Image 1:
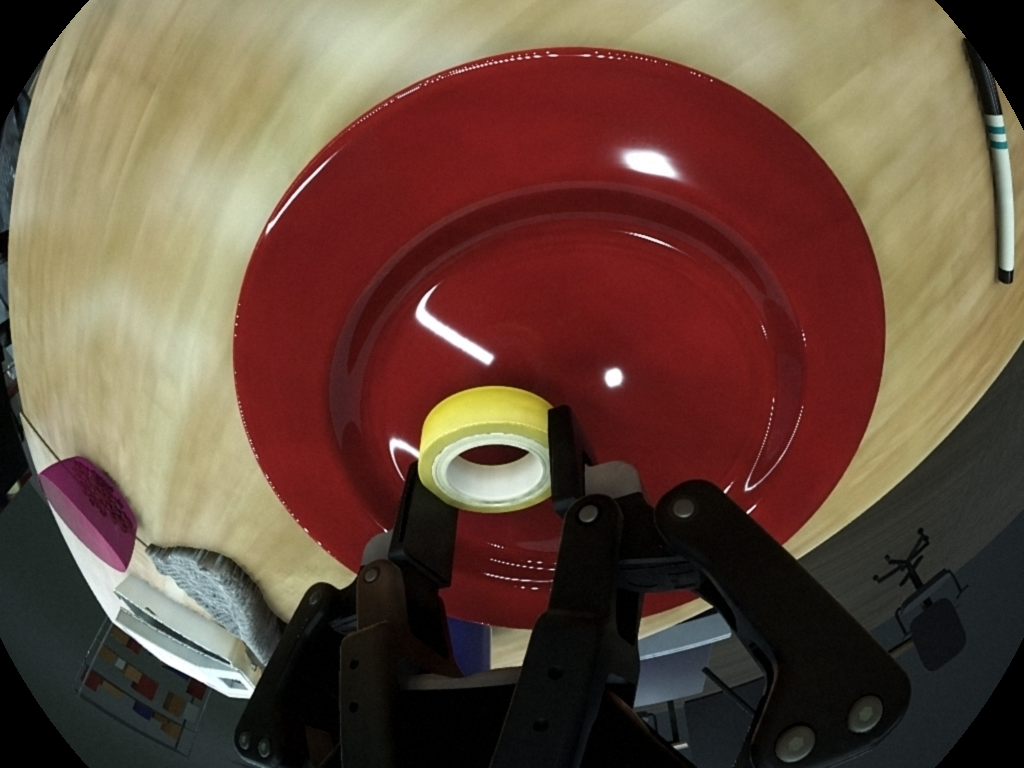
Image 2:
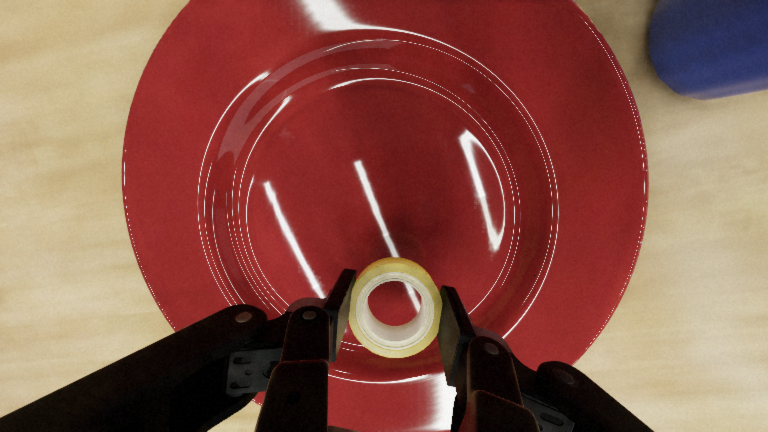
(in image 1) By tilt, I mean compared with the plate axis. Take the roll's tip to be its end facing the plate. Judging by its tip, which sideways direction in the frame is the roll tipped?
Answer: Left
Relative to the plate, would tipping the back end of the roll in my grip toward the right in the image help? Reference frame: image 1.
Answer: No
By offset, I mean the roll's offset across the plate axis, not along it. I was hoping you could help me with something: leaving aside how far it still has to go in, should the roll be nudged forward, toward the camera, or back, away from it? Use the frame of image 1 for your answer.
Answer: back
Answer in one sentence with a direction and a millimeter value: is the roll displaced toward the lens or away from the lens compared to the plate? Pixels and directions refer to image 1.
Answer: It is displaced 20 mm toward the lens.
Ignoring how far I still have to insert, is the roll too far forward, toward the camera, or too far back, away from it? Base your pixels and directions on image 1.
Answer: It's too far forward.
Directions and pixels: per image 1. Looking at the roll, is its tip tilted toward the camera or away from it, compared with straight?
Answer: toward
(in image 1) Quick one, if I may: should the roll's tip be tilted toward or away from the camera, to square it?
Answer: Away
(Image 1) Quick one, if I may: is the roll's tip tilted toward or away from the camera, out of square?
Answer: Toward
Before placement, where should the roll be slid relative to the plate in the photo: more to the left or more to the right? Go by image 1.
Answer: It should be slid more to the right.
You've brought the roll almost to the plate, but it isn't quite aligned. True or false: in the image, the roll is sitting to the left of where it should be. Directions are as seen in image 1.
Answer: True
